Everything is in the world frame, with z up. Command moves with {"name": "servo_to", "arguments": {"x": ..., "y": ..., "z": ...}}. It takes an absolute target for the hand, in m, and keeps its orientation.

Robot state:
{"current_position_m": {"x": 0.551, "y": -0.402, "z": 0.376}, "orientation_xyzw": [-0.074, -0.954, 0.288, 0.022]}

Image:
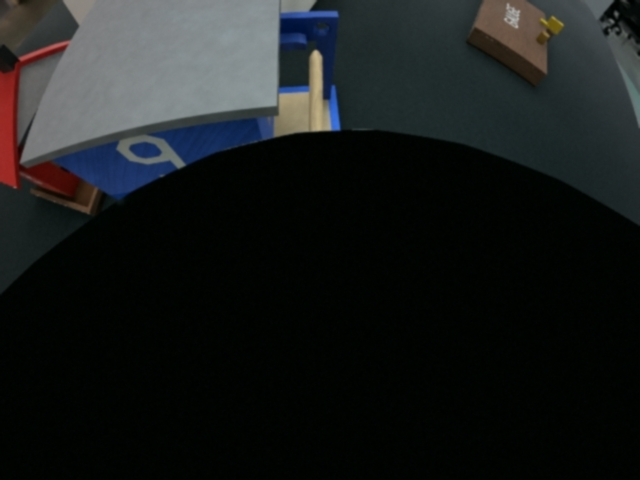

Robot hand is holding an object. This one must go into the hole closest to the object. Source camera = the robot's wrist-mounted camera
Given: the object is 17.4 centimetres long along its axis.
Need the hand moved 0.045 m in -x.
{"name": "servo_to", "arguments": {"x": 0.506, "y": -0.402, "z": 0.376}}
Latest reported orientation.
[-0.074, -0.954, 0.288, 0.022]
